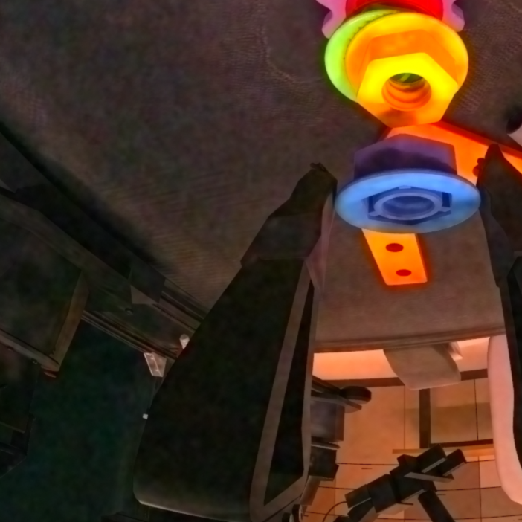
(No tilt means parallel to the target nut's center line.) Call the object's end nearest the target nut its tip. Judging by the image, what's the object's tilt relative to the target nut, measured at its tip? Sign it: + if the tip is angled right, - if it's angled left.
-2°
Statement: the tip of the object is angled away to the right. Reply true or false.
false
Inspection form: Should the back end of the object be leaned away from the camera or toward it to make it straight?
The back end should be leaned 11° toward the camera.
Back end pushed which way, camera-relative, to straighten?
Toward the camera.
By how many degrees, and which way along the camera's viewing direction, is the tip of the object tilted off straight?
11° toward the camera
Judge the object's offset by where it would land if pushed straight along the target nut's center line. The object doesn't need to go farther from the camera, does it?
No, it doesn't.
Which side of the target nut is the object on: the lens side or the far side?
the far side
